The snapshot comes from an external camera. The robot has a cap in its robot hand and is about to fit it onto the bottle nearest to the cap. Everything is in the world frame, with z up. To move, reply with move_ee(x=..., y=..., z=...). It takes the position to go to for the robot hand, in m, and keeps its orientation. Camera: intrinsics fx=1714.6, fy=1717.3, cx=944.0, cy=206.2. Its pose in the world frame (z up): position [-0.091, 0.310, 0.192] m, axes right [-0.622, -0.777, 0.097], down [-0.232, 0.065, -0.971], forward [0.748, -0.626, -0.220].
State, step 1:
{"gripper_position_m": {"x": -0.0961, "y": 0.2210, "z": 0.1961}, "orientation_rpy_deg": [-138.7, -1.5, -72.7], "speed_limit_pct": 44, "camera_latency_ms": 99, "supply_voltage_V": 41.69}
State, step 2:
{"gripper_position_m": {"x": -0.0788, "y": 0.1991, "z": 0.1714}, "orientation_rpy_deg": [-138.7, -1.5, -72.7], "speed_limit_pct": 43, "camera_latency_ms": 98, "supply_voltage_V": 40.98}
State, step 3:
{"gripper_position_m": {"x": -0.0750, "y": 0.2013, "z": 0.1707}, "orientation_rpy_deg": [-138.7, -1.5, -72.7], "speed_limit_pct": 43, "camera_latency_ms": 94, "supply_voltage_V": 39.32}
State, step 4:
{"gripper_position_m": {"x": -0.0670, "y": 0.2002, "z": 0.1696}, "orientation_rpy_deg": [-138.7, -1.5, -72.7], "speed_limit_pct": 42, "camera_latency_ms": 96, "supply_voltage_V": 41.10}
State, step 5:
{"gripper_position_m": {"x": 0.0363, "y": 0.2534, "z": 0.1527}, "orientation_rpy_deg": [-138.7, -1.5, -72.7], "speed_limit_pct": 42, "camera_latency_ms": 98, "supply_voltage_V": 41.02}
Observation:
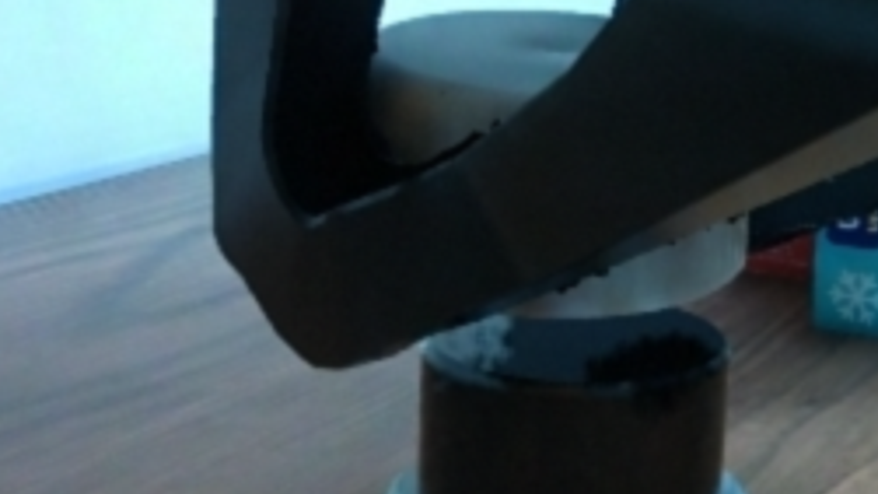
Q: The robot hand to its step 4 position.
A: move_ee(x=-0.0670, y=0.2002, z=0.1696)
